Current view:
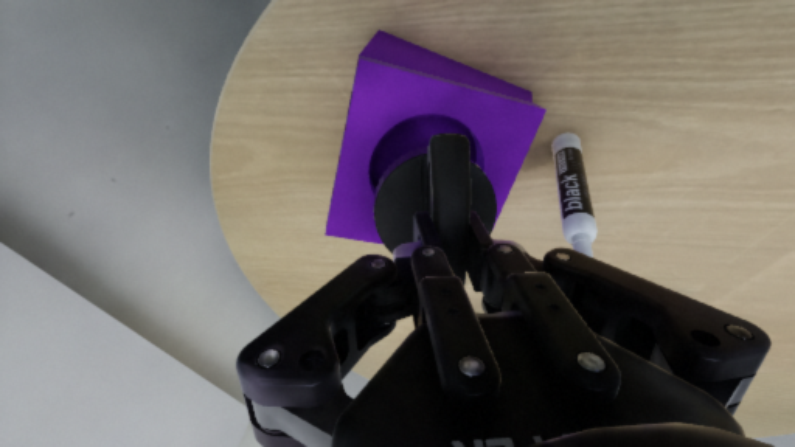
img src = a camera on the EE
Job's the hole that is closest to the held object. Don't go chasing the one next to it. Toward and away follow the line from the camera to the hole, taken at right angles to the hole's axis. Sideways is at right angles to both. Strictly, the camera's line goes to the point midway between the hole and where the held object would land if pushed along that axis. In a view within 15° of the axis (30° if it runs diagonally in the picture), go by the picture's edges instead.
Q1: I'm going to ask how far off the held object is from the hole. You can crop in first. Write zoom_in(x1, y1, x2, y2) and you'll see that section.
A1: zoom_in(230, 90, 550, 410)
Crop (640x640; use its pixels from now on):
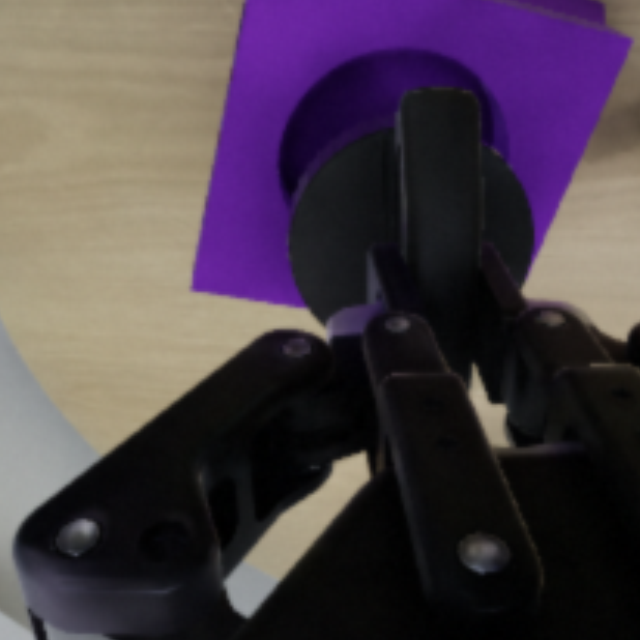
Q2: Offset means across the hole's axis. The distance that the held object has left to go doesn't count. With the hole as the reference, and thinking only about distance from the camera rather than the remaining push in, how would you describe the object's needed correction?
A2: Closer to the camera
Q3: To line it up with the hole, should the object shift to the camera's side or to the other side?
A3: the camera's side
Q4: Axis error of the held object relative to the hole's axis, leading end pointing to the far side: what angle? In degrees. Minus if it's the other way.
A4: +11.5
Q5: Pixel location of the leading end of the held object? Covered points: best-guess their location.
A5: (402, 227)
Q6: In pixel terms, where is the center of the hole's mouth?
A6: (394, 165)
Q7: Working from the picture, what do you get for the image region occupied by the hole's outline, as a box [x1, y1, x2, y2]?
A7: [278, 48, 508, 266]
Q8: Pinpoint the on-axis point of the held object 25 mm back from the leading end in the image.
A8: (414, 253)
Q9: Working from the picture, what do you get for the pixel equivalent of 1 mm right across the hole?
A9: 3.3
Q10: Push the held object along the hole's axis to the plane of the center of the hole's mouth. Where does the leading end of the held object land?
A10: (395, 209)
